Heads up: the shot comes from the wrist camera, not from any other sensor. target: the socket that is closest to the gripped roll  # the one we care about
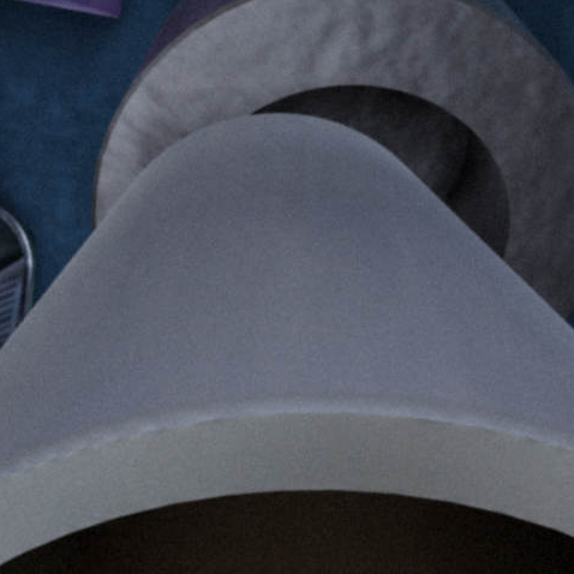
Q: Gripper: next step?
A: Tilt the gripped roll's tail end 3 degrees to the left and 14 degrees away from the viewer, pivoting on its leading end. Move the gripped roll 10 mm to the right and 3 mm away from the viewer. Then push it straight in.
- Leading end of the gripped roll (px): (270, 277)
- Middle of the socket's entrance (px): (342, 234)
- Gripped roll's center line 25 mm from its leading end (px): (273, 338)
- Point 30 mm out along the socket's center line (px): (351, 340)
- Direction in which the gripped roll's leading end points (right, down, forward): [0.06, -0.22, 0.97]
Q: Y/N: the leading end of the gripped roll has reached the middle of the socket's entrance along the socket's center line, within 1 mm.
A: No
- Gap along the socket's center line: 19 mm
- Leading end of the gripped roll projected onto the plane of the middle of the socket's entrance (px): (274, 217)
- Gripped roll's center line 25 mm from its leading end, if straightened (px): (264, 387)
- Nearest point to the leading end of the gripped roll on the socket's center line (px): (347, 296)
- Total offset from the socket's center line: 11 mm
